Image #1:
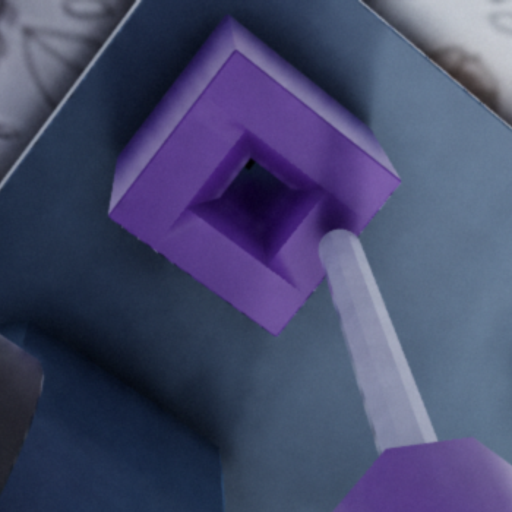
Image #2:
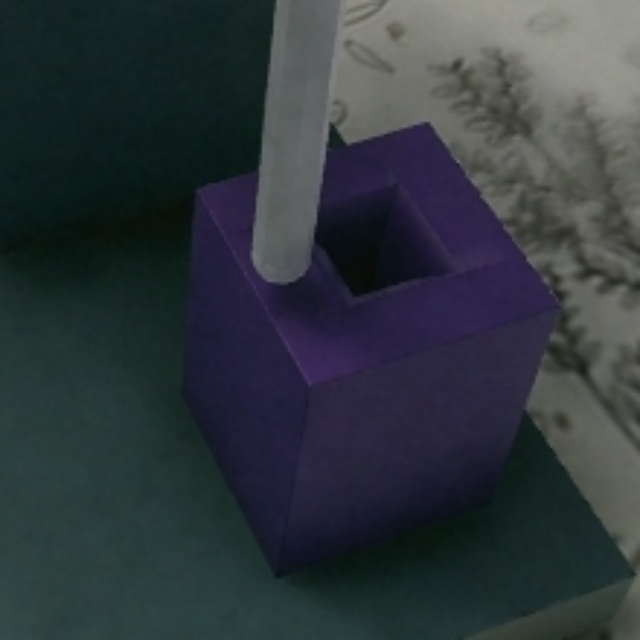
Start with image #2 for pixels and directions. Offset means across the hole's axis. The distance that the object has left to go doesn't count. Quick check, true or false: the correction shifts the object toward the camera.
False

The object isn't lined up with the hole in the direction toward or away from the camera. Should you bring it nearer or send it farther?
Farther

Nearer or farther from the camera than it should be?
nearer

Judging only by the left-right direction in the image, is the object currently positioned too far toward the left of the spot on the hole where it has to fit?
Yes

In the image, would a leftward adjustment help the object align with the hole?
No

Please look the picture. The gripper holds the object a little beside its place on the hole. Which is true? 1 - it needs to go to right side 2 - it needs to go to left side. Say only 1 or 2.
1
